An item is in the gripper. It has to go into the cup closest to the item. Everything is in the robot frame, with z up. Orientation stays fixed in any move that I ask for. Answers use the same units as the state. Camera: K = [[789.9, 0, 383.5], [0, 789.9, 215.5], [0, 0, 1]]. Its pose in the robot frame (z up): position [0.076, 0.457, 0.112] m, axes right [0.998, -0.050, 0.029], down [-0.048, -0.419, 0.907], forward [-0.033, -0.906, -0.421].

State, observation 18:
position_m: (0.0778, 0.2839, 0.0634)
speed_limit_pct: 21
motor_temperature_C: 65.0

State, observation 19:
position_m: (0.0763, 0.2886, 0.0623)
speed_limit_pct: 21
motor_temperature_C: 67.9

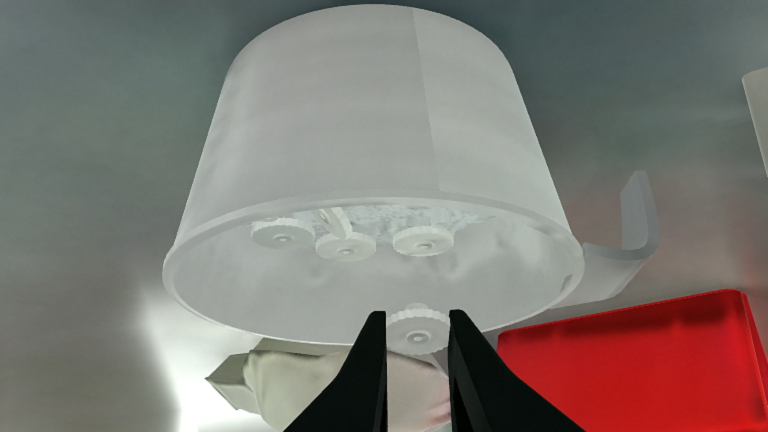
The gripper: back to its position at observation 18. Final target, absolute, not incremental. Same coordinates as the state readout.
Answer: (0.0778, 0.2839, 0.0634)
